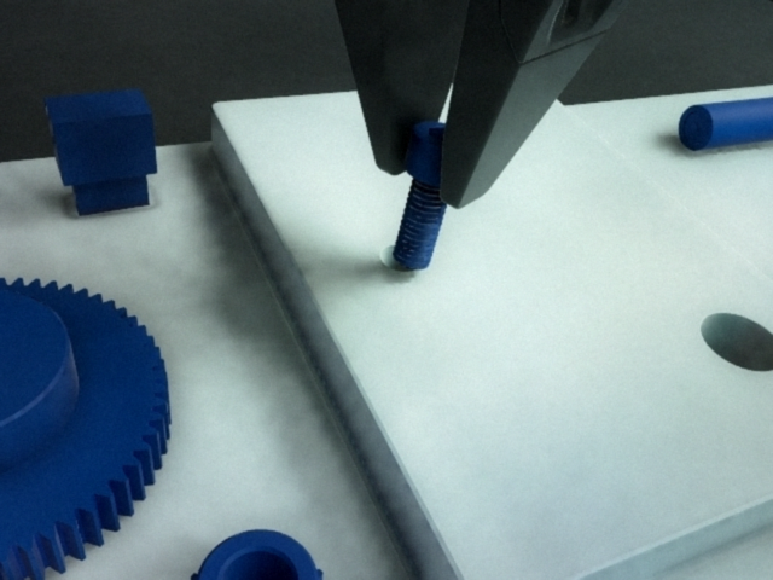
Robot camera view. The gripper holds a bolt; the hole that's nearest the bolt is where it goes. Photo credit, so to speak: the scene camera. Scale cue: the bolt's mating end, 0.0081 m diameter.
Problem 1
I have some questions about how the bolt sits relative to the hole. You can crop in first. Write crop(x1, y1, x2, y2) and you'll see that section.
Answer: crop(240, 120, 490, 370)
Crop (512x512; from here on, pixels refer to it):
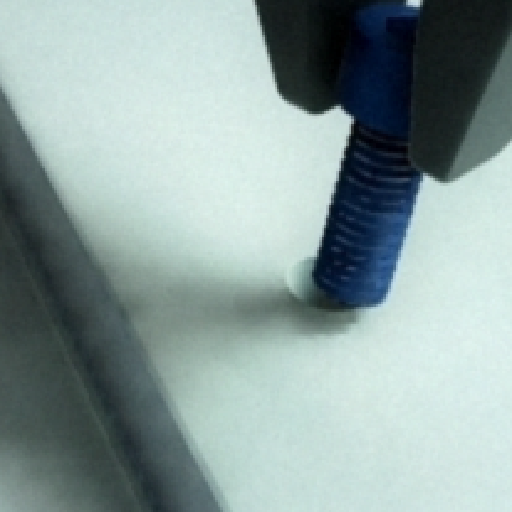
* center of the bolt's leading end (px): [349, 286]
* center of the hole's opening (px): [330, 282]
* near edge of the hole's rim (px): [324, 308]
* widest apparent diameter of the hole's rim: 85 px
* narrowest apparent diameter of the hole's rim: 52 px
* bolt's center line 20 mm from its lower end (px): [397, 112]
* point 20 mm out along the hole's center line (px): [360, 121]
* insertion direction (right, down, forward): [-0.13, 0.75, 0.65]
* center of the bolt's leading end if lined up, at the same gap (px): [334, 260]
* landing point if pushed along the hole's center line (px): [344, 308]
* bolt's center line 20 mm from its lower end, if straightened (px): [381, 121]
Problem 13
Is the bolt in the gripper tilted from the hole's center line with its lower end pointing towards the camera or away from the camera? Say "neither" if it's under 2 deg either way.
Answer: towards
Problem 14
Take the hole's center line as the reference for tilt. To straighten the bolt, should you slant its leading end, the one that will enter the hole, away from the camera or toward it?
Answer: away
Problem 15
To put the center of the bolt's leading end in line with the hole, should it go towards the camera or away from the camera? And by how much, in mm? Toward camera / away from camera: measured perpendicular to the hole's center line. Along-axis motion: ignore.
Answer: away, 4 mm
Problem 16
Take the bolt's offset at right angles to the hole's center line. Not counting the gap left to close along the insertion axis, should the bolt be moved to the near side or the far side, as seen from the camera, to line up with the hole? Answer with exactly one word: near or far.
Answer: far
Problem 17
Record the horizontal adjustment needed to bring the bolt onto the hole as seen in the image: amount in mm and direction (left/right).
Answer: 2 mm left
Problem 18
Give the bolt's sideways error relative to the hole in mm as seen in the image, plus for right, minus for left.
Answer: +2 mm
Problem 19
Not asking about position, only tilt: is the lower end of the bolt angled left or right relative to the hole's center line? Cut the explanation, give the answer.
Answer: left
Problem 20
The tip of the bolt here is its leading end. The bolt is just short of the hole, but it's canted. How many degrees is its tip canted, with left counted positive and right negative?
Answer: +3.9°
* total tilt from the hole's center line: 7.7 deg
